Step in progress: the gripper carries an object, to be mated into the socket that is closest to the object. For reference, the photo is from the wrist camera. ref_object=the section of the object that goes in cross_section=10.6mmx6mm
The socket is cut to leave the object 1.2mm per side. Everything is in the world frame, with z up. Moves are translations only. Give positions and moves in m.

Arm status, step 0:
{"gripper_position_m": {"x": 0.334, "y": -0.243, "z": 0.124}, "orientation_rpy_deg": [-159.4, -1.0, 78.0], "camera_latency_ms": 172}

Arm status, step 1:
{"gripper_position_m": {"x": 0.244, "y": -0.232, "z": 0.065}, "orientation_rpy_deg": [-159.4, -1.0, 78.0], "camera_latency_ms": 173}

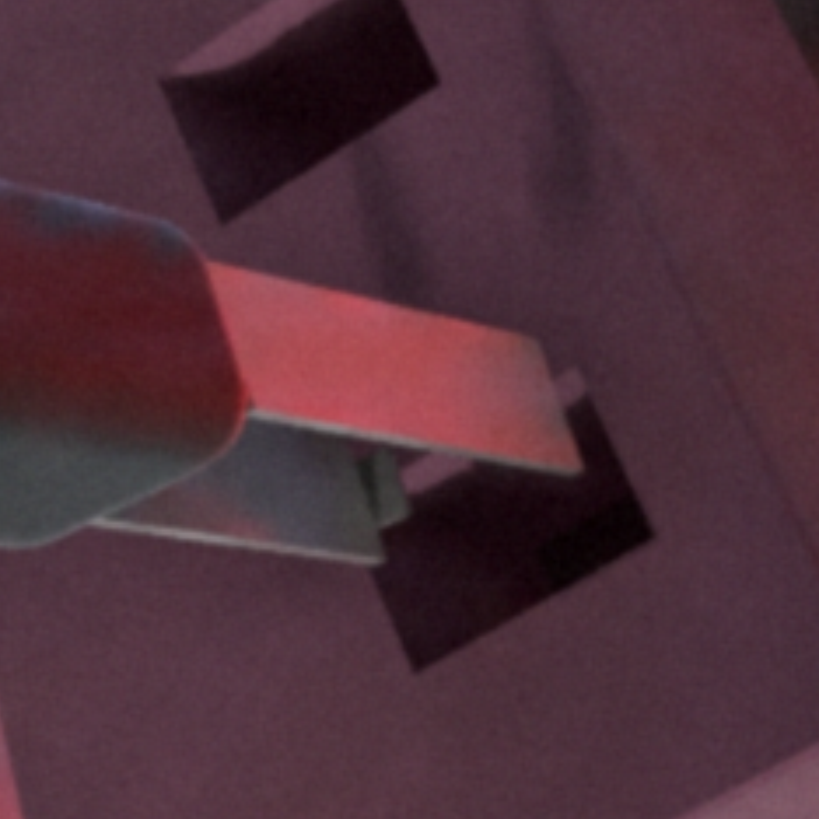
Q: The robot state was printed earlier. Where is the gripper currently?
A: {"x": 0.244, "y": -0.232, "z": 0.065}
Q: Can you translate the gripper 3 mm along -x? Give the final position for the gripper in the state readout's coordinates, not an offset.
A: {"x": 0.241, "y": -0.232, "z": 0.065}
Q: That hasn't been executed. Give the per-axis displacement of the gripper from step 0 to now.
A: {"x": -0.090, "y": 0.011, "z": -0.059}
